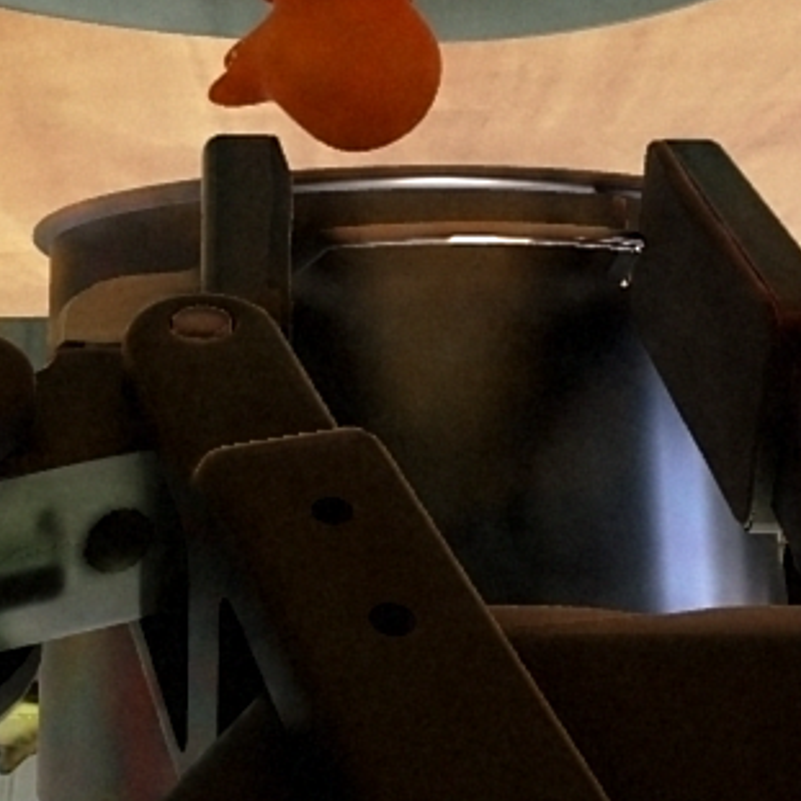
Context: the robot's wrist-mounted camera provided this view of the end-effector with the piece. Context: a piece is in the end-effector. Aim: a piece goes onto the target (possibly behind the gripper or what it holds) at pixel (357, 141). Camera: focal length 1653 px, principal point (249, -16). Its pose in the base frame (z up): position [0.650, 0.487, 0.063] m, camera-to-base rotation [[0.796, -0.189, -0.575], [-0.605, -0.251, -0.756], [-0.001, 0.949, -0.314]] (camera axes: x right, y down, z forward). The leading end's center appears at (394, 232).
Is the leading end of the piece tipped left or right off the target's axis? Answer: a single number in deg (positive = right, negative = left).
0

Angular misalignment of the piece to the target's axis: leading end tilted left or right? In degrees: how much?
0°

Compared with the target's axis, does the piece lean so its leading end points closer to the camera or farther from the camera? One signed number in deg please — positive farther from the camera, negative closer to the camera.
-1

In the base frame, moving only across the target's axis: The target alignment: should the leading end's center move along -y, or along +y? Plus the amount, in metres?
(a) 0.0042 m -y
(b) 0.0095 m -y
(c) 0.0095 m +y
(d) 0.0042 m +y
d

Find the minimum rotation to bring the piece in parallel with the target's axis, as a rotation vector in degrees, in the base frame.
[-1, 0, 0]

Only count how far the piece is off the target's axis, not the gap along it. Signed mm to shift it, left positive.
4.7 mm

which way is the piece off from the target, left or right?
right

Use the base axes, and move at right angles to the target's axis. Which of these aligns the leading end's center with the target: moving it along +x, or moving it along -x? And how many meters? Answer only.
-x, 0.0029 m

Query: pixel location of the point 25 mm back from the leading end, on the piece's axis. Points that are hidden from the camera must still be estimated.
(401, 426)

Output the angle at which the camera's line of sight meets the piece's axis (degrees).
81°

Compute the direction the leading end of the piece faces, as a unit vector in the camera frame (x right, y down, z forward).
[-0.01, -0.95, 0.30]

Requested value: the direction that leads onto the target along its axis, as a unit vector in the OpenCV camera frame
[0.00, -0.95, 0.31]

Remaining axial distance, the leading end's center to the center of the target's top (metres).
0.0120 m

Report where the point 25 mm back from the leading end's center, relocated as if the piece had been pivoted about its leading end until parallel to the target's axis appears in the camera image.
(400, 426)

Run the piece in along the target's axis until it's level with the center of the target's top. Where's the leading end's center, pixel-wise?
(392, 143)
